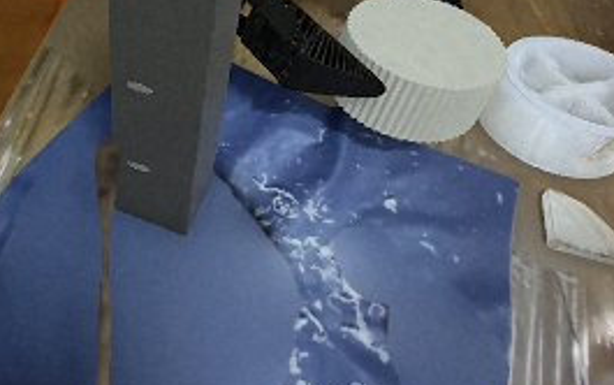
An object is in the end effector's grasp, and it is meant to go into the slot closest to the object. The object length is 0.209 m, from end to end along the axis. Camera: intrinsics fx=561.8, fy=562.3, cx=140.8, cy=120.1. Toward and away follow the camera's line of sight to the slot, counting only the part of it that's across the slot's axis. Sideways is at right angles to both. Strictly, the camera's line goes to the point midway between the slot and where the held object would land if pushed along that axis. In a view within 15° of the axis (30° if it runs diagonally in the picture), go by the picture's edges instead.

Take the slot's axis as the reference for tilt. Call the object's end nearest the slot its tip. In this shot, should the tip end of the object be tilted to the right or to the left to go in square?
It should be tilted to the right.
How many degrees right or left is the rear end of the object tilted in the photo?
25° right.
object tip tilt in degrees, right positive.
-25
